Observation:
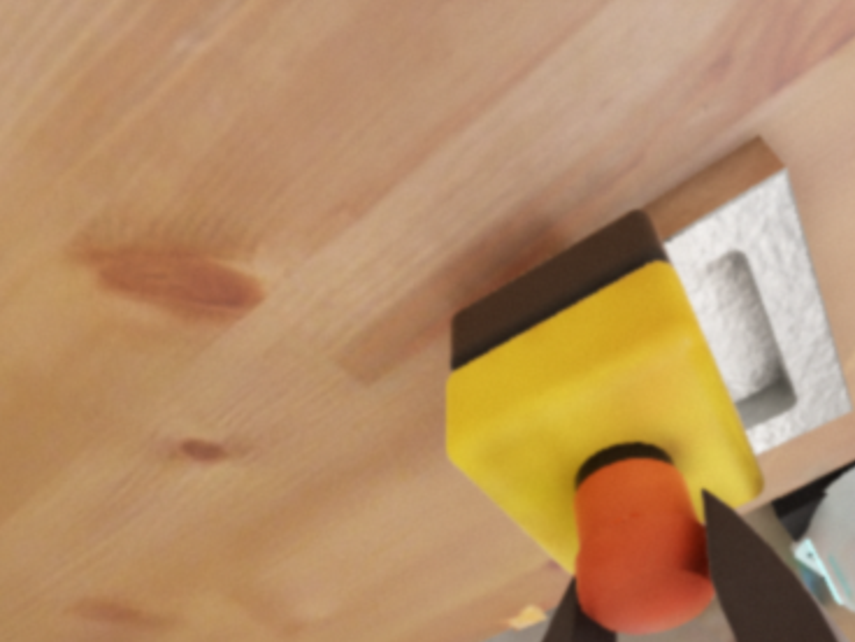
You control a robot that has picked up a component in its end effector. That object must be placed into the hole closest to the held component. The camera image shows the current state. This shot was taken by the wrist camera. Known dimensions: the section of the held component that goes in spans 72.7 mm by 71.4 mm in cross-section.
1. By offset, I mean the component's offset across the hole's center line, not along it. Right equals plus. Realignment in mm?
27.8 mm
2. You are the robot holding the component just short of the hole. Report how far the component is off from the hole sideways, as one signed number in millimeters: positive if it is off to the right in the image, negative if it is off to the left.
-27.8 mm
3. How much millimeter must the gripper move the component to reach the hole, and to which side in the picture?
27.8 mm to the right
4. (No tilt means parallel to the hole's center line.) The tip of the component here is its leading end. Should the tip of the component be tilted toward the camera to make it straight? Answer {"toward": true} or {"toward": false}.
{"toward": false}
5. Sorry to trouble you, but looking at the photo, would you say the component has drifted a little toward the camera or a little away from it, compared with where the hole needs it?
toward
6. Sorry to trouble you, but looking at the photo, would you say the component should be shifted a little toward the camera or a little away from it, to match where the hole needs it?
away
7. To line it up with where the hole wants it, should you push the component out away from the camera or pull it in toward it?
Push out
